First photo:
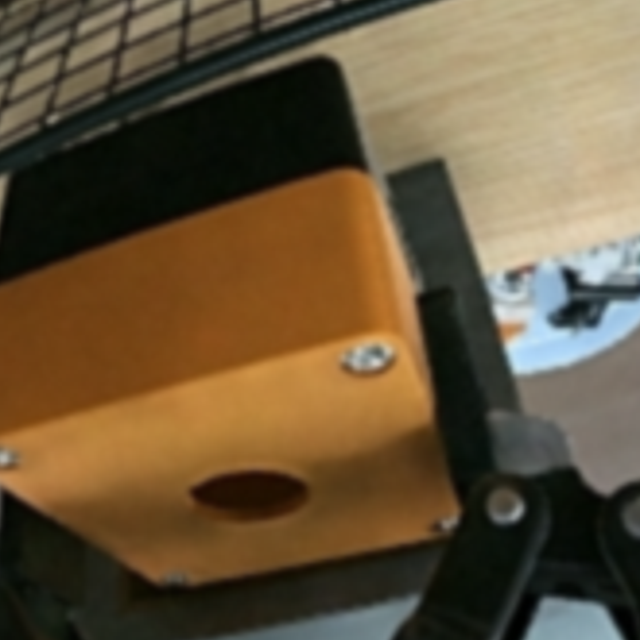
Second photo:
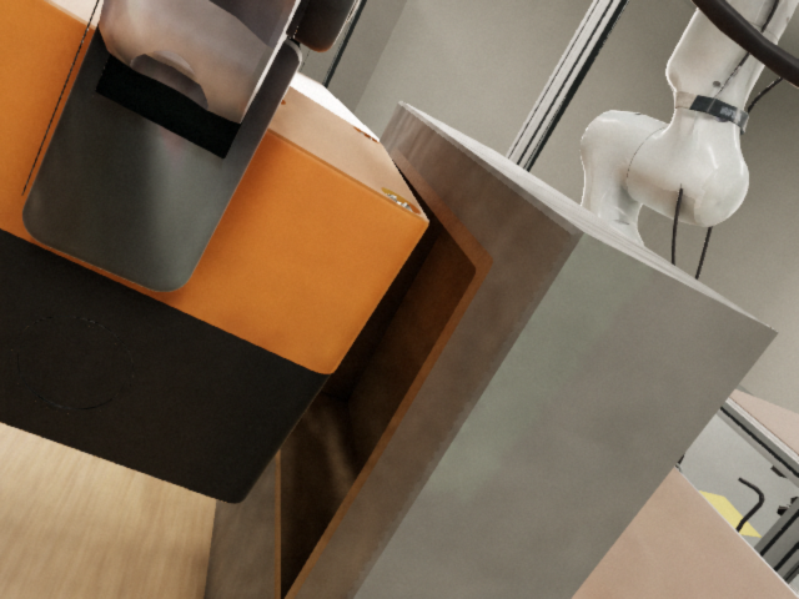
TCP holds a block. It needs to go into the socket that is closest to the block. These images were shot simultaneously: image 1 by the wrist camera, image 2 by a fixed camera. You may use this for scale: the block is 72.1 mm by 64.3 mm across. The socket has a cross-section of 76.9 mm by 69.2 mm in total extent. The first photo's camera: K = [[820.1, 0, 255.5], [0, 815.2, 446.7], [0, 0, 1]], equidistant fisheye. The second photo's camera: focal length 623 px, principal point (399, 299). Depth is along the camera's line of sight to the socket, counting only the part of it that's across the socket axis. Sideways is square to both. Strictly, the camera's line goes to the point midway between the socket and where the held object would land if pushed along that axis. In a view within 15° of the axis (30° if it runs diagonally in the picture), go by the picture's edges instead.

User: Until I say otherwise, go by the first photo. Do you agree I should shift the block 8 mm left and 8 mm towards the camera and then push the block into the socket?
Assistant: Not yet. That move goes the wrong way. Tilt the block's tail end 4.9° away from the camera, pivoting on its leading end. Shift the block 8 mm left and 8 mm away from the camera. Then push it straight in.
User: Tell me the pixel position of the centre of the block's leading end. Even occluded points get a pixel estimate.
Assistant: (301, 434)
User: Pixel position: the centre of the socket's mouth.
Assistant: (268, 444)
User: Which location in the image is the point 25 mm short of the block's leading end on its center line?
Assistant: (263, 382)
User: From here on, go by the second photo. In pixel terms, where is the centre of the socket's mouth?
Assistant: (345, 342)
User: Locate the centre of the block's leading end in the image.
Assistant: (327, 298)
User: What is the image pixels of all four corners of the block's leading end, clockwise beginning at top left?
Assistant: (384, 144), (436, 226), (248, 510), (266, 338)
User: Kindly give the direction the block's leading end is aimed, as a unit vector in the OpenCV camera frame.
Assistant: [0.83, 0.44, 0.33]
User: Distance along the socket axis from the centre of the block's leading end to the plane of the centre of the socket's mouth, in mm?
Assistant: 5 mm
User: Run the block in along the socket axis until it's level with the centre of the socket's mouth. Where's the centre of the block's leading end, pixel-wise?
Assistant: (348, 307)
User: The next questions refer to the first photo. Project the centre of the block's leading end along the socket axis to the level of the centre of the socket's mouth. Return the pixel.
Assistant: (309, 446)
